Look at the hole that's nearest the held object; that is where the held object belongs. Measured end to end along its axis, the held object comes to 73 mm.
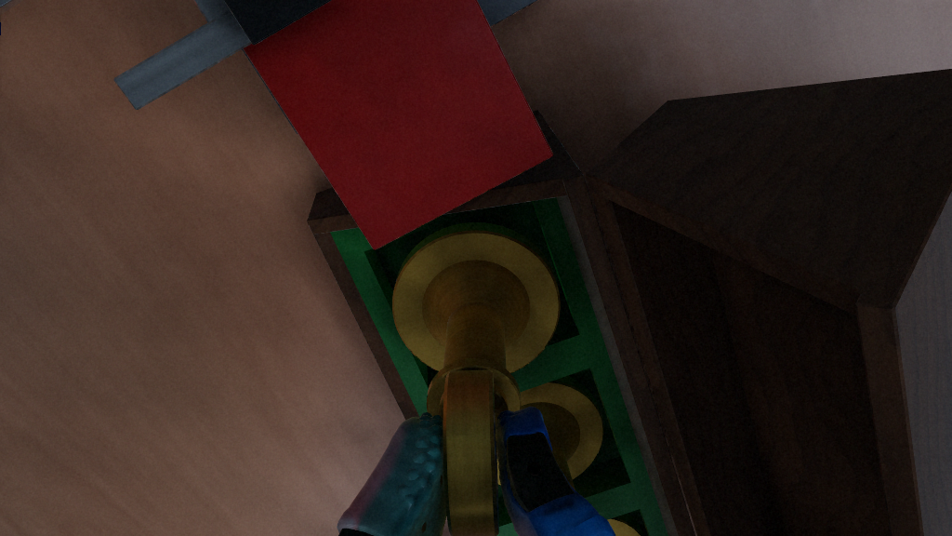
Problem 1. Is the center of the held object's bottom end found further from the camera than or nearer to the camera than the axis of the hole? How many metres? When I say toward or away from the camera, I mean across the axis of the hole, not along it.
0.0027 m nearer
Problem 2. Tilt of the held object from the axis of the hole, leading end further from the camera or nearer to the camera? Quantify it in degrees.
1° further
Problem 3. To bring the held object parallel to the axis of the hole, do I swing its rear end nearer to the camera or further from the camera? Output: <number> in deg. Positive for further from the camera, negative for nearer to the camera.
1
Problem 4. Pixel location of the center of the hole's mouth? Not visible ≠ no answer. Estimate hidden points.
(476,294)
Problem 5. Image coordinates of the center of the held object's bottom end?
(476,298)
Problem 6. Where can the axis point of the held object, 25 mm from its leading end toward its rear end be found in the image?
(475,350)
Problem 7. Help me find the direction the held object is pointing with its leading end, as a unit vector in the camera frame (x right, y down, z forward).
[0.01, -0.41, 0.91]
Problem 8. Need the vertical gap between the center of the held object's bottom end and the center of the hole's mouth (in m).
0.0069
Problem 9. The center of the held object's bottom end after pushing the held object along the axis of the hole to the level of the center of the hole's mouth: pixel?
(474,285)
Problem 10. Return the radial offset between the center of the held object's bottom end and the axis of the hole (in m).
0.0027
